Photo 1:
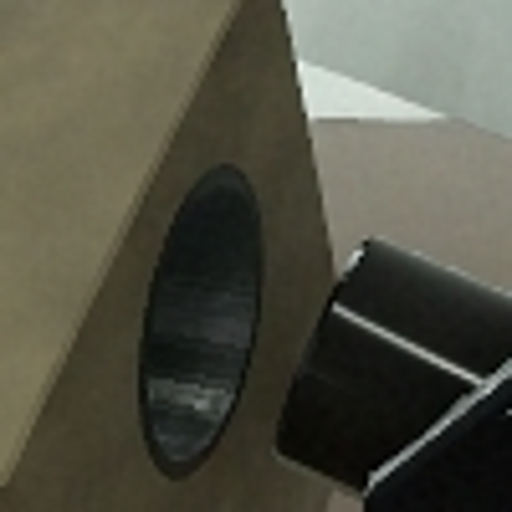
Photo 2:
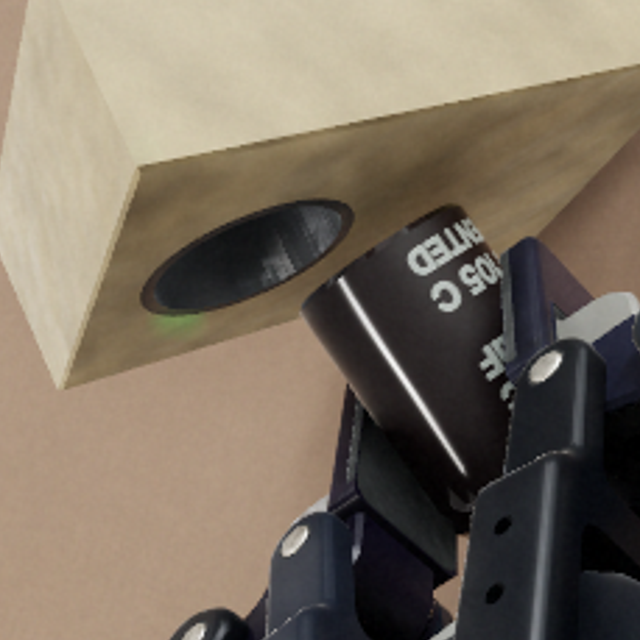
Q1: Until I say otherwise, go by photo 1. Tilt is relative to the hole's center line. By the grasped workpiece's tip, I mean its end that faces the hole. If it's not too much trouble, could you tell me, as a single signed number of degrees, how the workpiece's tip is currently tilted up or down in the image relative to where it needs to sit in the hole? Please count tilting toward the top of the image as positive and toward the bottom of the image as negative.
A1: +12°

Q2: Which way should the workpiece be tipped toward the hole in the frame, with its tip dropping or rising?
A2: dropping

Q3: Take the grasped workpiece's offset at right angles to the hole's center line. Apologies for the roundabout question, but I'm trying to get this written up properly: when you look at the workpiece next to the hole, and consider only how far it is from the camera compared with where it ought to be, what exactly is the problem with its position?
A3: It's too far from the camera

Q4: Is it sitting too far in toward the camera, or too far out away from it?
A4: Too far out away from it

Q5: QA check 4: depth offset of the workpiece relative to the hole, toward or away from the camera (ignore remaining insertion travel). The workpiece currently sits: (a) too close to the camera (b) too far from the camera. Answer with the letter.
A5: b

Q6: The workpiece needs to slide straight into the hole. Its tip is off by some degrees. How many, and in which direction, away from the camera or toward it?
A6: 8 degrees, toward the camera.
